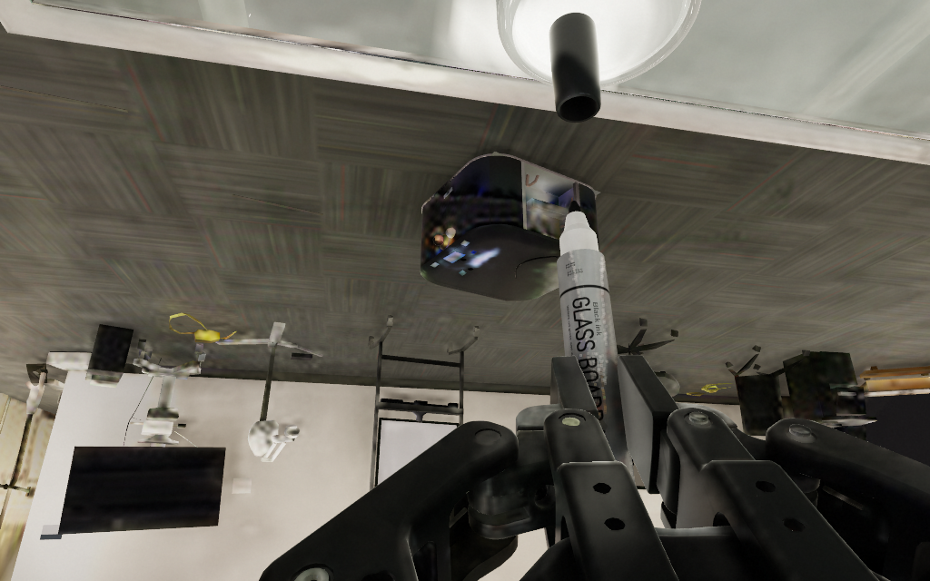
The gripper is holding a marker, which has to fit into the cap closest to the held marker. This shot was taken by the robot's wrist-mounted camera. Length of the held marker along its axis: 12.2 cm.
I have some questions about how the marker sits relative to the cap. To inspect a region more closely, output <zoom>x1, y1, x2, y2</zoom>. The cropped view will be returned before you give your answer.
<zoom>450, 30, 710, 290</zoom>
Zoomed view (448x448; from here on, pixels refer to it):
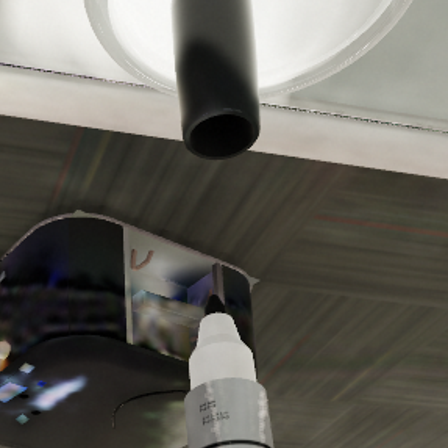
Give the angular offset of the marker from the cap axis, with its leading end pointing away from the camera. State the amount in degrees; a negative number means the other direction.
+4.9
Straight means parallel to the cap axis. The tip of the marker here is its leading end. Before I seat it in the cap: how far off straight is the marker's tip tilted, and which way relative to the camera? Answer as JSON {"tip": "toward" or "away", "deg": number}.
{"tip": "away", "deg": 4.9}
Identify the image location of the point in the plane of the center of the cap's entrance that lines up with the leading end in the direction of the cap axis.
(203, 157)
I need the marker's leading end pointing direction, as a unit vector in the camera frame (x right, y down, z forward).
[-0.01, -0.89, 0.46]
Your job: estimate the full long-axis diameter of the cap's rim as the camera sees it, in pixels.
65 px
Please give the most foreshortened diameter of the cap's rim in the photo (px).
42 px
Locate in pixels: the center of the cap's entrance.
(221, 136)
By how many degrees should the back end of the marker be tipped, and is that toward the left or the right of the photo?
1.8°, toward the left.
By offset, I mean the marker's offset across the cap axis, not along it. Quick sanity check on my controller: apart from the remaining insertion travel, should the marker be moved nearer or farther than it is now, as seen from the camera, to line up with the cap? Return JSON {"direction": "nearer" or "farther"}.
{"direction": "nearer"}
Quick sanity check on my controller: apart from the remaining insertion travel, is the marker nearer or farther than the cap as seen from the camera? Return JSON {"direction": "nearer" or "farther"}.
{"direction": "farther"}
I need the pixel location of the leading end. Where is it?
(213, 295)
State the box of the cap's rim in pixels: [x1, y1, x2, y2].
[189, 114, 253, 157]
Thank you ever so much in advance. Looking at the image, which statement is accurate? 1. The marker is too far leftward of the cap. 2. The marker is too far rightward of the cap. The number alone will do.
1
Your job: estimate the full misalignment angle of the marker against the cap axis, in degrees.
5.3°
